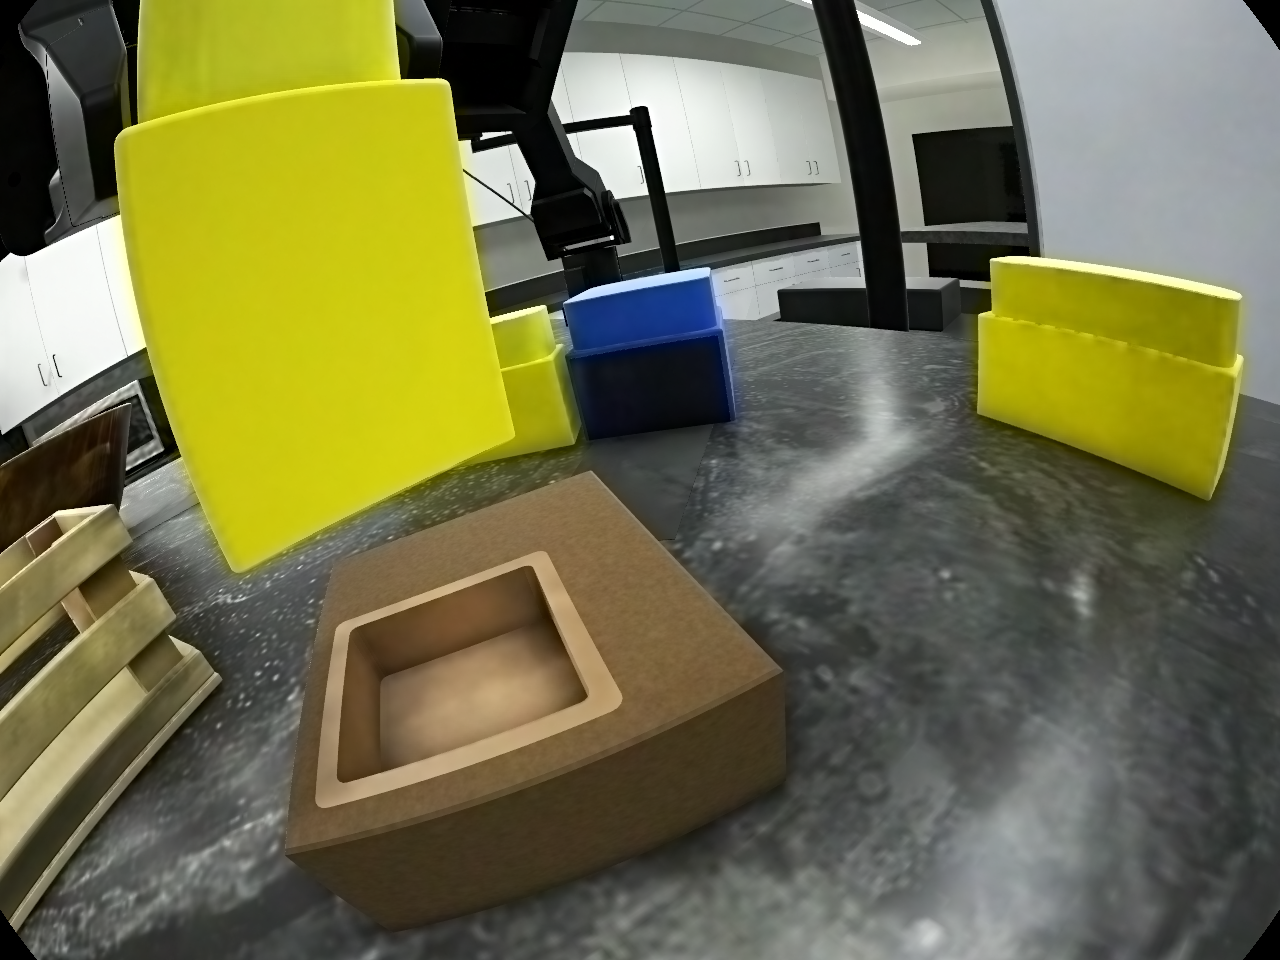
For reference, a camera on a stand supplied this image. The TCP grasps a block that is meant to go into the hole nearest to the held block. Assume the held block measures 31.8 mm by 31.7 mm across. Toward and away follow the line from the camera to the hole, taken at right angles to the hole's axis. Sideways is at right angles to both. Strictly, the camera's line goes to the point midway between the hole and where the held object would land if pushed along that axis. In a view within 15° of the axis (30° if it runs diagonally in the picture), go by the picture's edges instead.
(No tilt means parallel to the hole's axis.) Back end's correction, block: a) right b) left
b

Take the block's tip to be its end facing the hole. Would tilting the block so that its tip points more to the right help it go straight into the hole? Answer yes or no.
yes

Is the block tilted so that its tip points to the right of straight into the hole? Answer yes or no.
no

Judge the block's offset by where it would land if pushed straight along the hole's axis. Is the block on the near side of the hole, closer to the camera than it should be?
Yes

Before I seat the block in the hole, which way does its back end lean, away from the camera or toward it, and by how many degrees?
Toward the camera, by 2.2 degrees.

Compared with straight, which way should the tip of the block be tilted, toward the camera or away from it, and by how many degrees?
Toward the camera, 2.2°

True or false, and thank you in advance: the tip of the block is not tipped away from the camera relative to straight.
False

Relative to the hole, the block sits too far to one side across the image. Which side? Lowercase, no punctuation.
left

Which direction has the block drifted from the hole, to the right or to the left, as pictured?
It has drifted to the left.

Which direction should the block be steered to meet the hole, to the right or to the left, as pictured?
It should be steered to the right.
